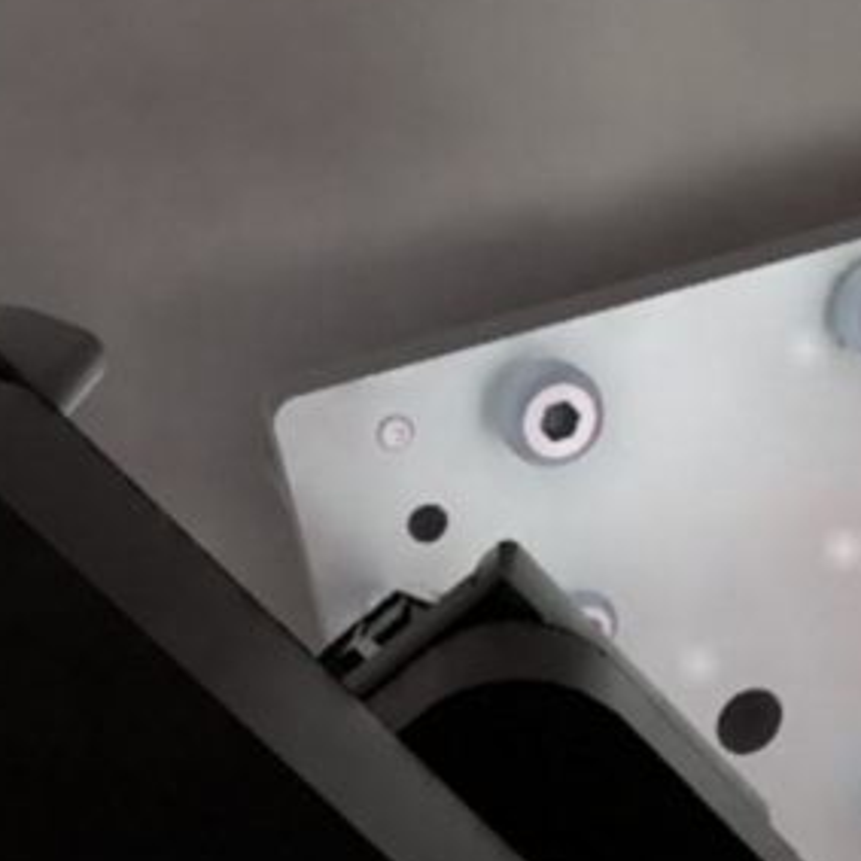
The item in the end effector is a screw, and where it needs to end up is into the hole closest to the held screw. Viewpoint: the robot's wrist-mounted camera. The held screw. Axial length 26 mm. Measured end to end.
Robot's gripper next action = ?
Tilt the screw's tail end 6° right and 10° down in the image, pivoting on its leading end. Move the screw 5.8 mm right and 8.6 mm up in the image. Then guide it straight in.
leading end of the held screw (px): (383, 599)
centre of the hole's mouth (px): (427, 523)
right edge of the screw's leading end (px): (399, 598)
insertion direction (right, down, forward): [-0.28, -0.30, 0.91]
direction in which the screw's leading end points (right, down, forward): [-0.18, -0.15, 0.97]
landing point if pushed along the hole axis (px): (381, 595)
